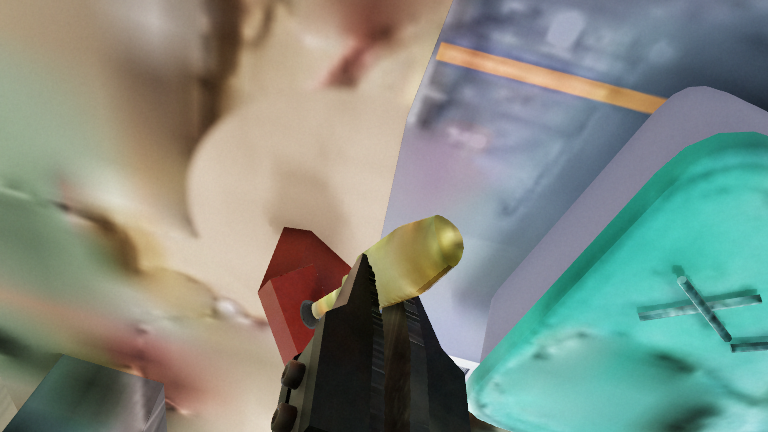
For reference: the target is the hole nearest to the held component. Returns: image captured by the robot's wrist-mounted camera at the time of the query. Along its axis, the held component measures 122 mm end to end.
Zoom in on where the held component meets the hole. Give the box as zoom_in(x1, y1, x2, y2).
zoom_in(260, 240, 360, 340)
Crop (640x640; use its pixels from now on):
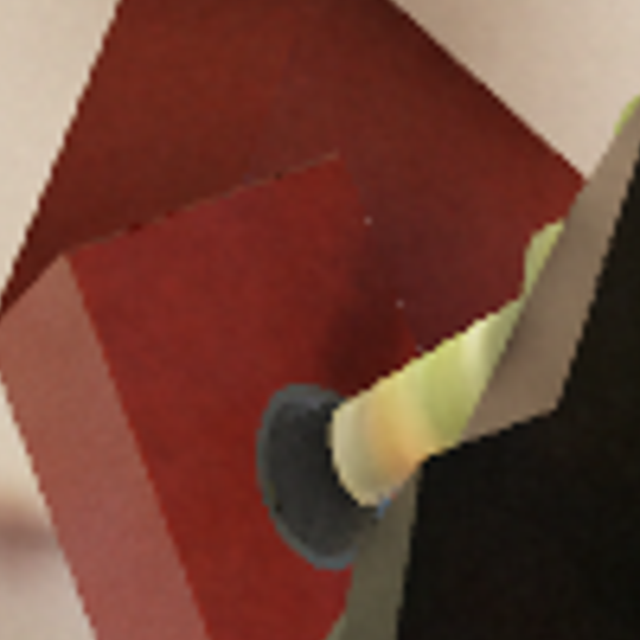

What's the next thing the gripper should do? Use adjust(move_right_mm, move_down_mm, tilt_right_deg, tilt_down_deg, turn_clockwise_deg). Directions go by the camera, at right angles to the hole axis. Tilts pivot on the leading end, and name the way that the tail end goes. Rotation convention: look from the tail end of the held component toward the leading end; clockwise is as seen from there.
adjust(-1.9, 1.1, -1, 1, 0)

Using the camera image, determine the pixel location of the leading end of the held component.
[358, 455]

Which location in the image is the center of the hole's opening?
[323, 474]

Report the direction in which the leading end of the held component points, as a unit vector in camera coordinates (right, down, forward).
[-0.34, 0.27, 0.90]

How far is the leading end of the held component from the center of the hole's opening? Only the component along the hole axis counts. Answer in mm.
Hard to tell from nearly end-on: probably 0 to 15 mm. A side view would settle it.

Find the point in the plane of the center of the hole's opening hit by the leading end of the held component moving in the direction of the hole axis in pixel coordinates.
[353, 457]

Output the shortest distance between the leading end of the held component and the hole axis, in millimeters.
2.2 mm
